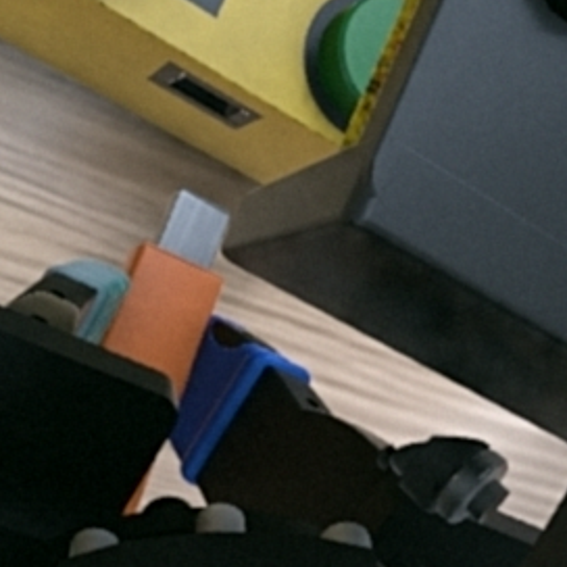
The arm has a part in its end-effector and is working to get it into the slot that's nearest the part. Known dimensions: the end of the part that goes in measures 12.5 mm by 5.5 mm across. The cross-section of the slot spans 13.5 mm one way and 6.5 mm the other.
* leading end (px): [202, 200]
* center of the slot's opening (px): [204, 97]
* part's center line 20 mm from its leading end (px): [168, 286]
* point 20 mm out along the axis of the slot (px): [169, 178]
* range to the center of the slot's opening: 17.6 cm
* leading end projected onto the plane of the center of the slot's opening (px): [240, 110]
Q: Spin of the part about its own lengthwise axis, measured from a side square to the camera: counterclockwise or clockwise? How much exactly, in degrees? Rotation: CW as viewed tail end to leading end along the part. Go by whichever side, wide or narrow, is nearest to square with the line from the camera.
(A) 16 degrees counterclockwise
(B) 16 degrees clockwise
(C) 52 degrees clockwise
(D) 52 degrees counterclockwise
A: B
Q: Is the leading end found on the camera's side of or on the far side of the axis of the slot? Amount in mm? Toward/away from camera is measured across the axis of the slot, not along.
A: 1.2 mm to the camera's side
